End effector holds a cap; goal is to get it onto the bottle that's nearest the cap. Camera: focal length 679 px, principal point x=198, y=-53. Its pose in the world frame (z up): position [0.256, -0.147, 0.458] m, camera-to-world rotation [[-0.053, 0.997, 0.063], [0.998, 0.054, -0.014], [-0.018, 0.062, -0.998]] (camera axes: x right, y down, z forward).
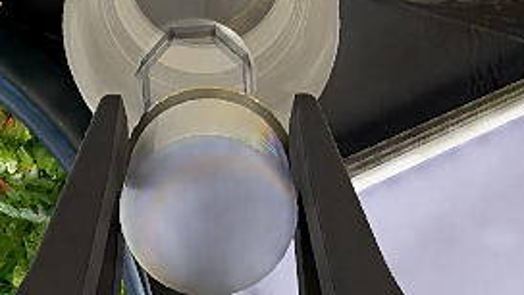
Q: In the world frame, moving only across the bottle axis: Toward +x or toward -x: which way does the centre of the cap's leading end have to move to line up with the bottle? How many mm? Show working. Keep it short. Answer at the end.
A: Move to the right ≈ -3.3 mm, along [-0.02, 1.00, 0.00]
Move away from the viewer ≈ -11.2 mm, along [1.00, 0.02, 0.00]
x: -3.3 × -0.02 + -11.2 × 1.0 = -11.1 mm
Answer: 11.1 mm -x

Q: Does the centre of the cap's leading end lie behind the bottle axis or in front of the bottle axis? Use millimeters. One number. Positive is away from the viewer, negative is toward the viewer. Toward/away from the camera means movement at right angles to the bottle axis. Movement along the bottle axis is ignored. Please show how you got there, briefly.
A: Leading end at x=209, y=168, bottle at x=194, y=96
Gap along the axis ≈ 9.0 mm
Pushed straight on, it lands at x=209, y=151
Its miss has a component of 53.8 px away from the viewer
Scale that way ≈ 4.83 px/mm
Offset = 53.8 / 4.83 = 11.1 mm
Answer: +11.1

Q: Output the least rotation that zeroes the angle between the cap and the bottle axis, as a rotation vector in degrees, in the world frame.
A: [0, -4, 0]

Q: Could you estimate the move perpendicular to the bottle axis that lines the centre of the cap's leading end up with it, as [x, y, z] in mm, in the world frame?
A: [-11.1, -3.5, 0.0]

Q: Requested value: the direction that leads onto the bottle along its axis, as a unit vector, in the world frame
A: [0.00, 0.00, -1.00]

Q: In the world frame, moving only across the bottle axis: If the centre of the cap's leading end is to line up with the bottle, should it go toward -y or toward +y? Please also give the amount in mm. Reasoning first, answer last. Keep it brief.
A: Move to the right ≈ -3.3 mm, along [-0.02, 1.00, 0.00]
Move away from the viewer ≈ -11.2 mm, along [1.00, 0.02, 0.00]
y: -3.3 × 1.0 + -11.2 × 0.02 = -3.5 mm
Answer: 3.5 mm -y

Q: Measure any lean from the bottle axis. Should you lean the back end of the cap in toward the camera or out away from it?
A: toward

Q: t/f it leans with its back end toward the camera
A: false

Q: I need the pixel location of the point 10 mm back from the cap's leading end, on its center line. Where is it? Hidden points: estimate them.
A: x=208, y=193

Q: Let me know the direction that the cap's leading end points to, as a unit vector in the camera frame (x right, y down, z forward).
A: [0.02, -0.13, 0.99]

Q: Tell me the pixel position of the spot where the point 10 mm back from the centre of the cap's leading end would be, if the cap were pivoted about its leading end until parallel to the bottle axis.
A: x=208, y=189
